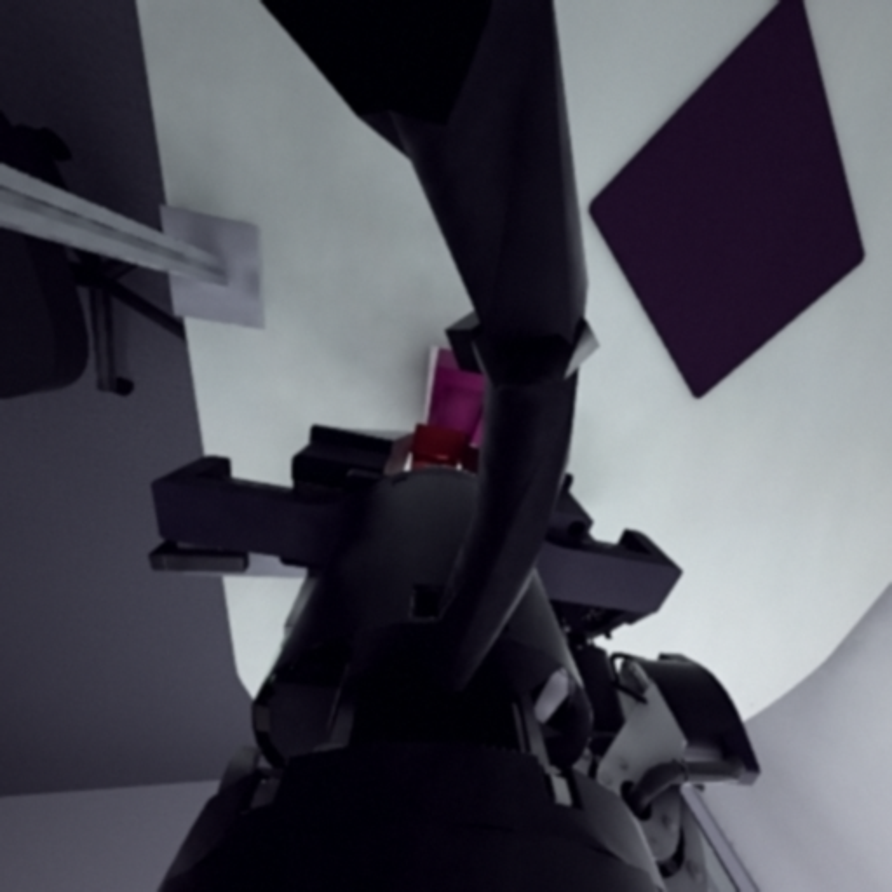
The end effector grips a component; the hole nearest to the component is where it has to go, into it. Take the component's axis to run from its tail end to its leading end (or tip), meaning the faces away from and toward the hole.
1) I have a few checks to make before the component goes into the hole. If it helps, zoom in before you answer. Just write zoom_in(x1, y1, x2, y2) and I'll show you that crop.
zoom_in(360, 320, 560, 520)
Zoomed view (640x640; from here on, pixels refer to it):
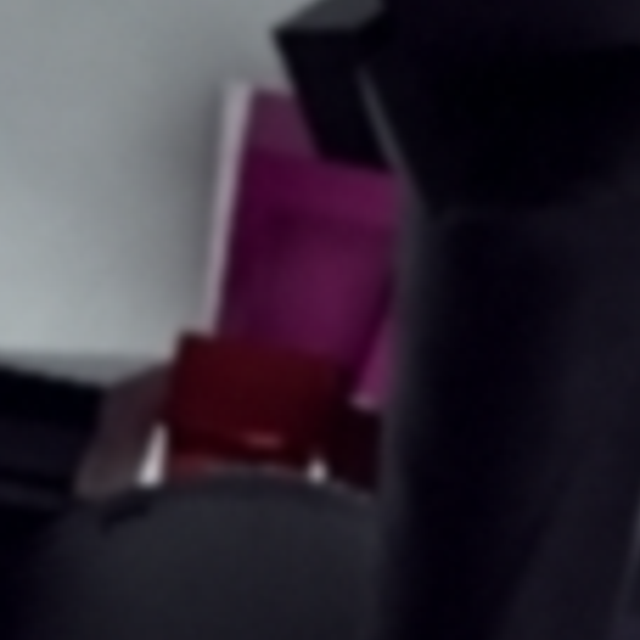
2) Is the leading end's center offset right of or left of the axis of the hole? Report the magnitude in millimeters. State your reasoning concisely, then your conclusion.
Leading end at (242, 402), hole at (315, 317)
Gap along the axis ≈ 31.0 mm
Pushed straight in, it lands at (258, 303)
Its miss has a component of 58.1 px left
Scale that way ≈ 4.04 px/mm
Offset = 58.1 / 4.04 = 14.4 mm
Answer: 14.4 mm left
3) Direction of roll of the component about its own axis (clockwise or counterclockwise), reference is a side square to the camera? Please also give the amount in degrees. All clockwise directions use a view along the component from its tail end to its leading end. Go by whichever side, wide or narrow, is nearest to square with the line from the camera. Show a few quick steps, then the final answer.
Across its leading end, its midline runs from (173, 390) to (311, 414)
Square to the camera, that would run from (173, 391) to (311, 413)
So it's rolled about 2° clockwise
Answer: 2° clockwise
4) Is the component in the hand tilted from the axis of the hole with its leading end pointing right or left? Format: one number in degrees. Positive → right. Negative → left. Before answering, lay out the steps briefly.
Leading end at (242, 402)
10 mm back along its center line: (236, 443)
If it were straight, that would be at (237, 438)
The difference has a component of 0.6 px left
At about 4.54 px/mm, that's 0.6 / 4.54 = 0.1 mm
Its tail end leans asin(0.1 / 10) = 1° that way, so its leading end points right
Answer: 1
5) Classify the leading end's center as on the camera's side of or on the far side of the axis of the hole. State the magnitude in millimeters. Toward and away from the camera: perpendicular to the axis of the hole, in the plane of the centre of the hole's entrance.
2.3 mm to the camera's side
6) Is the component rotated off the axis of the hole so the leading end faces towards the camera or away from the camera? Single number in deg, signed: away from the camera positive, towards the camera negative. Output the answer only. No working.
-15
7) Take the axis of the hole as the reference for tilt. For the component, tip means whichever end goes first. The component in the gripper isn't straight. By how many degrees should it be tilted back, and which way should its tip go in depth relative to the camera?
15°, tip away from the camera
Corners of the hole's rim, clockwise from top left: (267, 203), (417, 231), (352, 407), (232, 386)
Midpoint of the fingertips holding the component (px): (247, 396)
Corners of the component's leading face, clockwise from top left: (178, 328), (338, 356), (290, 457), (169, 437)
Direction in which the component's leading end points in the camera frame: [0.13, -0.92, 0.38]
